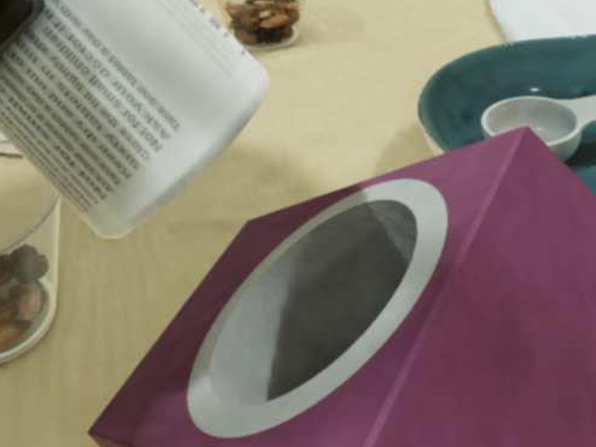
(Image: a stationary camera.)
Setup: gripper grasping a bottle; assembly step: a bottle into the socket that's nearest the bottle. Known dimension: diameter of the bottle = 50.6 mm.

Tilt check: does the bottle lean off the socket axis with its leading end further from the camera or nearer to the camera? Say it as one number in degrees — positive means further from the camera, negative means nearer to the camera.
0.8
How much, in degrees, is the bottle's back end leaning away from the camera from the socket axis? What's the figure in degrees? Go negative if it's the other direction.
-0.8
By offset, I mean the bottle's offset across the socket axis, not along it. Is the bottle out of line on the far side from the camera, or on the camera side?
On the far side from the camera, 8.0 mm.
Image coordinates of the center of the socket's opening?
(305, 293)
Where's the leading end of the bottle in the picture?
(190, 160)
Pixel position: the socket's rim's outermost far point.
(275, 260)
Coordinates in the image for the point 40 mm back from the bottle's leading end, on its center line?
(63, 29)
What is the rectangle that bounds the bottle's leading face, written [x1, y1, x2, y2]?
[109, 81, 274, 243]
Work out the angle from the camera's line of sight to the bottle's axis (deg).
81.4 degrees
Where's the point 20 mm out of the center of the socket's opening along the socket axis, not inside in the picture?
(236, 220)
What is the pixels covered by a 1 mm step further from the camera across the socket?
2.1
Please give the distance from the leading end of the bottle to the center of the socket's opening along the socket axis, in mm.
34.4 mm
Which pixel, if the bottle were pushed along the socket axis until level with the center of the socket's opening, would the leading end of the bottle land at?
(300, 277)
